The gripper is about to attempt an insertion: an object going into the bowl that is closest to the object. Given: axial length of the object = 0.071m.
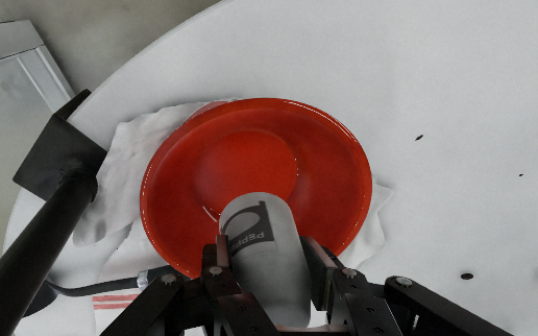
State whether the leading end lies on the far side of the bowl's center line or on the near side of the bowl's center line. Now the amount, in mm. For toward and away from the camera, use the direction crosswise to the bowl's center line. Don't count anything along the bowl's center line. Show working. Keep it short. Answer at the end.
Leading end at (255, 223), bowl at (253, 214)
Gap along the axis ≈ 30.2 mm
Pushed straight in, it lands at (250, 196)
Its miss has a component of 18.9 px to the near side
Scale that way ≈ 1.16 px/mm
Offset = 18.9 / 1.16 = 16.3 mm
=> 16.3 mm to the near side
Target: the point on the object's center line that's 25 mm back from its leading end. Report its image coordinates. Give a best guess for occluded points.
(261, 250)
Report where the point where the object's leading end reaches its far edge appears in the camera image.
(260, 250)
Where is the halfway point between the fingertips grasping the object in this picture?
(260, 250)
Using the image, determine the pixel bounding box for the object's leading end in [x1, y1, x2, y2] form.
[219, 191, 292, 250]
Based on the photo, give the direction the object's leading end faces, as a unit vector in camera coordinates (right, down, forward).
[0.00, -0.55, 0.84]
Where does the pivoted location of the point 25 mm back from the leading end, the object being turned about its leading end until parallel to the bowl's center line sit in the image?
(261, 251)
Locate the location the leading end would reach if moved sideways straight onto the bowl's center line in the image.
(259, 242)
